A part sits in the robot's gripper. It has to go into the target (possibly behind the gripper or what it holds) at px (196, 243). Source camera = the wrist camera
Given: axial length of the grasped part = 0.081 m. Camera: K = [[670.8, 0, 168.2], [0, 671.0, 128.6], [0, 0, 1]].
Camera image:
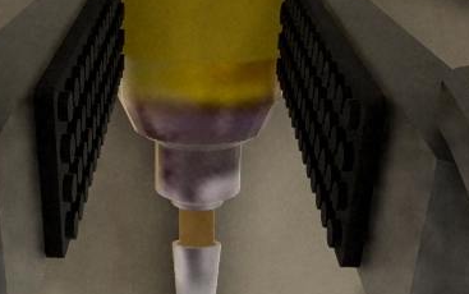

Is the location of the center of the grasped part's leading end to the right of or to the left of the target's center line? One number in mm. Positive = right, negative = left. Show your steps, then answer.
Leading end at [196, 239], target at [196, 243]
Gap along the axis ≈ 1.6 mm
Pushed straight in, it lands at [196, 247]
Its miss has a component of 0.1 px right
Scale that way ≈ 4.65 px/mm
Offset = 0.1 / 4.65 = 0.0 mm
Answer: 0.0

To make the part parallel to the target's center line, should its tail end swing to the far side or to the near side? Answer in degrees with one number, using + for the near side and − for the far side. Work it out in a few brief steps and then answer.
If it were straight, the part would be seen about 79° from end-on
It's seen about 66° from end-on
Its tail end leans 79 - 66 = 13° to the near side, so its leading end points to the far side
Answer: -13
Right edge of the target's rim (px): [216, 244]
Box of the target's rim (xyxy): [176, 239, 216, 247]
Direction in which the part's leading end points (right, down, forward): [-0.01, 0.97, 0.26]
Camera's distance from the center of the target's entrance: 14.9 cm
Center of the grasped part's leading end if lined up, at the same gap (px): [196, 236]
